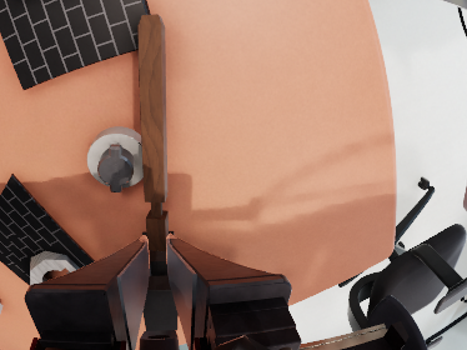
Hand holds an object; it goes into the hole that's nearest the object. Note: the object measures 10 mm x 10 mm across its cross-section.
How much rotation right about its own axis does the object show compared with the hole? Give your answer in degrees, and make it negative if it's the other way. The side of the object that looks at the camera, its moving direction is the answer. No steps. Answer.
-10

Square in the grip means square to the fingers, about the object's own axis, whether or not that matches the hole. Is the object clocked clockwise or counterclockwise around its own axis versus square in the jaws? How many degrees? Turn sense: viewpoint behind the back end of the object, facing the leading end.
clockwise, 11°

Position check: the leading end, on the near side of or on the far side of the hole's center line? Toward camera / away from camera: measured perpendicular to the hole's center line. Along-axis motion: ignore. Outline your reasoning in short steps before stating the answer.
Leading end at (158, 246), hole at (159, 268)
Gap along the axis ≈ 14.8 mm
Pushed straight in, it lands at (159, 264)
Its miss has a component of 4.4 px to the far side
Scale that way ≈ 1.3 px/mm
Offset = 4.4 / 1.3 = 3.4 mm
=> far side

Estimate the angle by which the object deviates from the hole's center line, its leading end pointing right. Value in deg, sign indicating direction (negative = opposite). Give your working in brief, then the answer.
Leading end at (158, 246)
50 mm back along its center line: (155, 157)
If it were straight, that would be at (154, 165)
The difference has a component of 1.0 px right
At about 2.2 px/mm, that's 1.0 / 2.2 = 0.5 mm
Its back end leans asin(0.5 / 50) = 1° that way, so its leading end points left
=> -1

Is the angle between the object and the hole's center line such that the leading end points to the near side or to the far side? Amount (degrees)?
near side, 10°

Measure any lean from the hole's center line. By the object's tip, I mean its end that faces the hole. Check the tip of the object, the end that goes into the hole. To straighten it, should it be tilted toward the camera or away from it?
Away from it
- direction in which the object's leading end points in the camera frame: [0.01, 0.88, 0.47]
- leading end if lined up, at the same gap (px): (158, 250)
